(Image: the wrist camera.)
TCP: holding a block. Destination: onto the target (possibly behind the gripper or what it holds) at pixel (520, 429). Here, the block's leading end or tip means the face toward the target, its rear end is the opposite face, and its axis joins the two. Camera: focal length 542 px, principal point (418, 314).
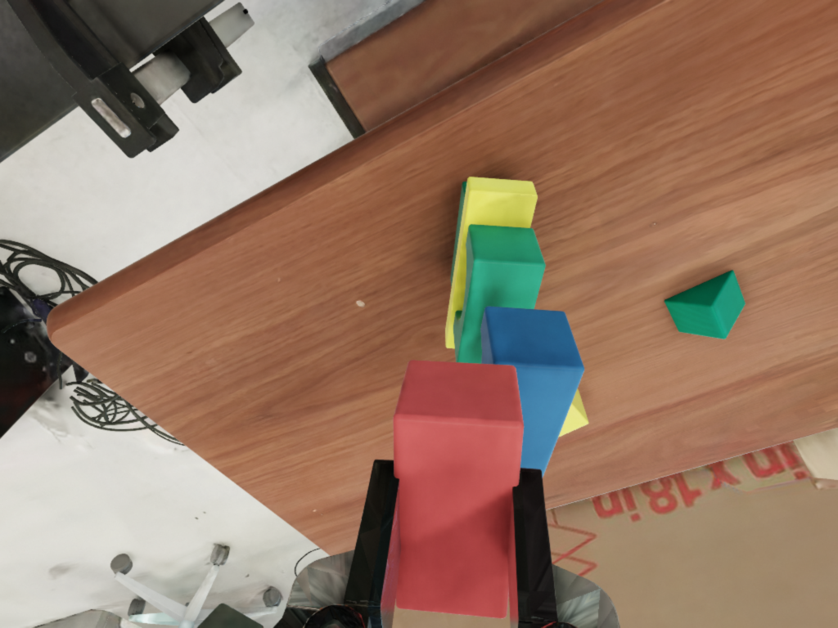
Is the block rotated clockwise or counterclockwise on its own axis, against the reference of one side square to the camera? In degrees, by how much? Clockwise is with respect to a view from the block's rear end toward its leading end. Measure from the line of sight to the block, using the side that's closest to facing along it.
1 degree counterclockwise

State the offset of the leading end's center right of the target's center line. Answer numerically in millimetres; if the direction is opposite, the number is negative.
-20

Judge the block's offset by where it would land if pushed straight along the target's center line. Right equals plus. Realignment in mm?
20 mm

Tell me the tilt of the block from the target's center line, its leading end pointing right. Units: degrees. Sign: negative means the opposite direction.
3

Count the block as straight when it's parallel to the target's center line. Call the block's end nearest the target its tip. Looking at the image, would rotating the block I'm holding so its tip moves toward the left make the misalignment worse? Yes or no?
No

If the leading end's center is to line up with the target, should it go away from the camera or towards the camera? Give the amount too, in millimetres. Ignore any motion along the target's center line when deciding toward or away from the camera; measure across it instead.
19 mm away

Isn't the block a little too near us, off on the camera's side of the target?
Yes

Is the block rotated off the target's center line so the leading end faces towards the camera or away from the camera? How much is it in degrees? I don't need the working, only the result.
18 degrees away

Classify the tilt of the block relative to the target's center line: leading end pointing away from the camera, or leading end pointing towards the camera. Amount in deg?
18 degrees away

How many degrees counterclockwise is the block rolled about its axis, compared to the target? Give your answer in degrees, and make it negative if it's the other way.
6

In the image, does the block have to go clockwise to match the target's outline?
Yes.

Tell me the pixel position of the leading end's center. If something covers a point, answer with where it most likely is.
(458, 452)

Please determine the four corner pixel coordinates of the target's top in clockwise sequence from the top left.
(494, 363), (587, 369), (542, 483), (466, 479)

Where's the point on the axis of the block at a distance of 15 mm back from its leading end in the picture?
(455, 486)

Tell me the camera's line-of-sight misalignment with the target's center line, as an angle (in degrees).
52

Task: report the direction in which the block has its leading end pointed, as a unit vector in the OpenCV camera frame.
[0.11, -0.37, 0.92]

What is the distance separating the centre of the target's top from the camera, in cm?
19.2 cm

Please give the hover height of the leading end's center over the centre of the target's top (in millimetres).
21

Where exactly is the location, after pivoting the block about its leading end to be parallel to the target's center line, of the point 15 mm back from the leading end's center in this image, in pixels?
(461, 498)

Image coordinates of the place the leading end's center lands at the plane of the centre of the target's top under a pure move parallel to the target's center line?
(454, 399)

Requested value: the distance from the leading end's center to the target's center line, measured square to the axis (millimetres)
28
